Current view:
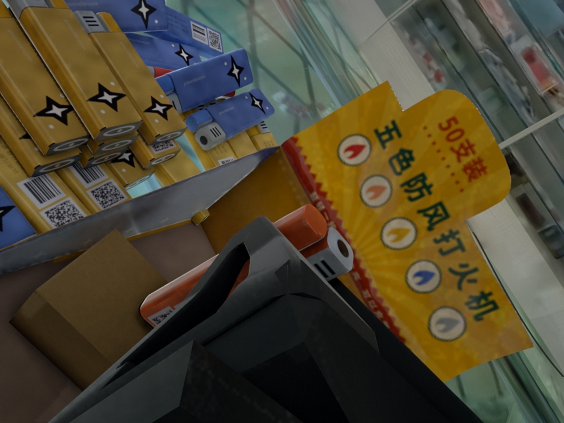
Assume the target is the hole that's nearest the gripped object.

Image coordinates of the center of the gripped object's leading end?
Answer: [165, 321]

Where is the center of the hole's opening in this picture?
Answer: [167, 321]

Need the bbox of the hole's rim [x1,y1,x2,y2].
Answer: [134, 288, 197, 355]

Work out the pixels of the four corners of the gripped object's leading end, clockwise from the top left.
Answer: [150, 291], [192, 329], [181, 352], [135, 313]

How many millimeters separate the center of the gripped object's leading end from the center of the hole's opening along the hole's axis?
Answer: 4 mm

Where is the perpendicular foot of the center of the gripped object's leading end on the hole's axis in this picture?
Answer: [172, 318]

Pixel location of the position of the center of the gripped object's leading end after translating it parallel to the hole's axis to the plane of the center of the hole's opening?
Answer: [160, 324]

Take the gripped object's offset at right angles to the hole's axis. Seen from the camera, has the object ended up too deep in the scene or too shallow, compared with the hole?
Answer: Too shallow

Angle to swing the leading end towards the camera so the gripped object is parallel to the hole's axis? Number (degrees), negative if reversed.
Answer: -12

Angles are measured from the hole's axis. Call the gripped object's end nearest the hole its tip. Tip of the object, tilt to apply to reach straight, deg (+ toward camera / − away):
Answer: -12°

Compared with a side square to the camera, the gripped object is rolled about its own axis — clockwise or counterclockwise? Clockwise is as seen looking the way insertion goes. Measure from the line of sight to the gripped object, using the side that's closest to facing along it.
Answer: counterclockwise

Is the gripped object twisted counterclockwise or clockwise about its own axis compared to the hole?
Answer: counterclockwise

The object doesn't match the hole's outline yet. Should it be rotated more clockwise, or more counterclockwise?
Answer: It should be rotated more clockwise.

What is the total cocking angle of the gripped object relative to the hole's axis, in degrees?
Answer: 12 degrees
